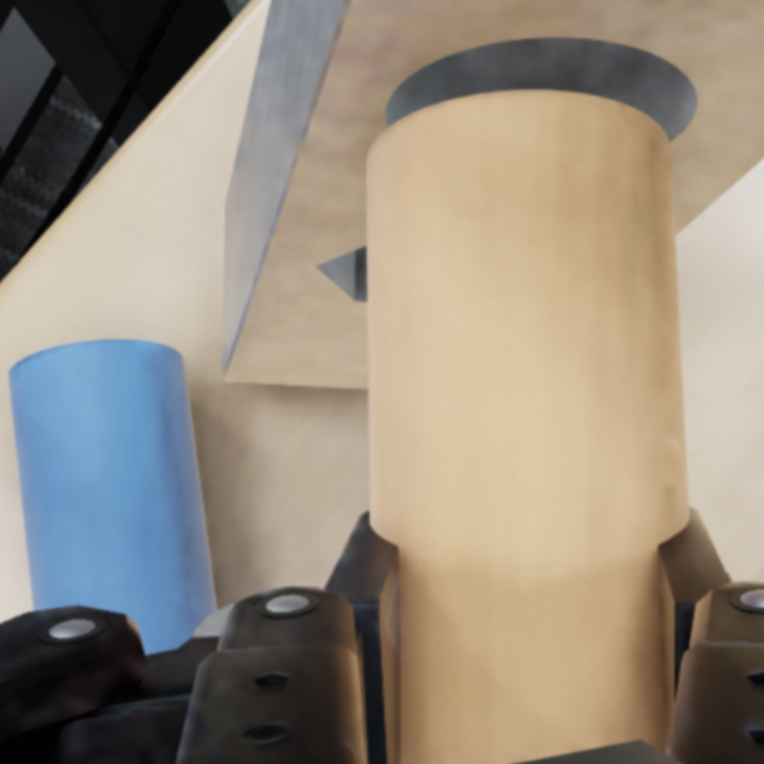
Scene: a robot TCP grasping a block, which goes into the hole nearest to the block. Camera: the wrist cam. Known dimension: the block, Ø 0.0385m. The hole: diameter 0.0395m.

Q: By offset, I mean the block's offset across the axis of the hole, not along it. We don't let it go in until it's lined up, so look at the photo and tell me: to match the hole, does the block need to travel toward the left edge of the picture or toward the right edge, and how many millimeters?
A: Toward the right edge, 2.9 mm
